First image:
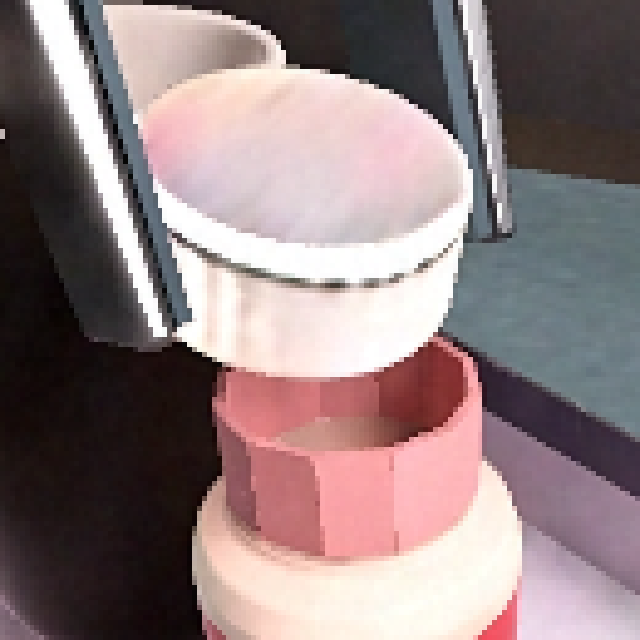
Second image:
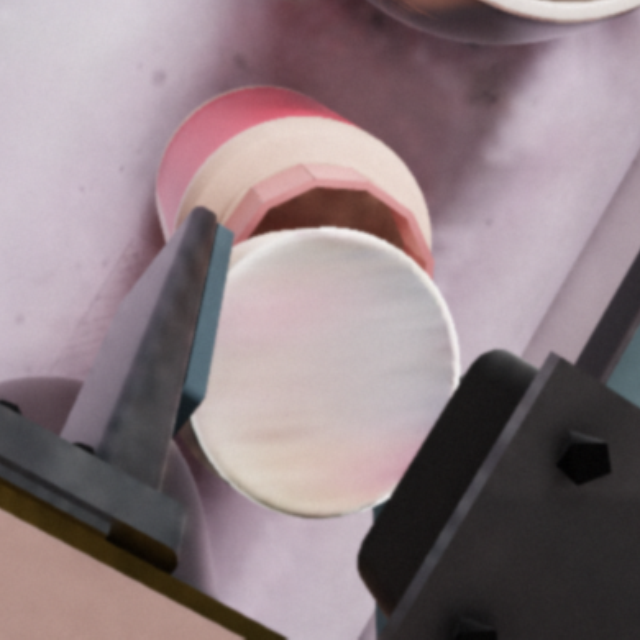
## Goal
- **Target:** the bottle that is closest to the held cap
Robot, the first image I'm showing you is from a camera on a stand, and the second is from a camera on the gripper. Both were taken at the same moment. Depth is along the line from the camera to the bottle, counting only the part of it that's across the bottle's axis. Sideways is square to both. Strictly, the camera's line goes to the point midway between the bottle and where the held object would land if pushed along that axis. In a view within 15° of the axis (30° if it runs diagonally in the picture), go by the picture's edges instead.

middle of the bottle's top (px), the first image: (347, 383)
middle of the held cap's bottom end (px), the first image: (297, 278)
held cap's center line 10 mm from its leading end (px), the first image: (302, 213)
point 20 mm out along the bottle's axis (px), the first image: (337, 237)
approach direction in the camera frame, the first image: [-0.02, 0.80, 0.61]
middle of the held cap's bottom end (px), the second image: (292, 362)
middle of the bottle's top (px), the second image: (331, 283)
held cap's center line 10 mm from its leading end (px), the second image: (312, 367)
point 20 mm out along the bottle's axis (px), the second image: (356, 316)
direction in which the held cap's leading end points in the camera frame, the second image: [-0.37, 0.11, 0.92]
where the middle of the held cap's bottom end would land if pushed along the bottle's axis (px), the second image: (283, 343)
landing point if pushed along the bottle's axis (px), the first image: (304, 344)
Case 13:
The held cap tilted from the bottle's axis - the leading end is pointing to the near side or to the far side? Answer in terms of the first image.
far side
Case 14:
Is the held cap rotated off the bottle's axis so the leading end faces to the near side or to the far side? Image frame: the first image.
far side
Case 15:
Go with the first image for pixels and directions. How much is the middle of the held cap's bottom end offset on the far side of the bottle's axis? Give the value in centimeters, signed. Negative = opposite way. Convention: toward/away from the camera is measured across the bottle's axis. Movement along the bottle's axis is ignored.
1.13
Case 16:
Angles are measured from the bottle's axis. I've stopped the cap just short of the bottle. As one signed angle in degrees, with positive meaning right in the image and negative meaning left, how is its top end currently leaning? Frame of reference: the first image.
8°
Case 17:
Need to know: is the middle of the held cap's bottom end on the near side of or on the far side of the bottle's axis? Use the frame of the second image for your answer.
far side
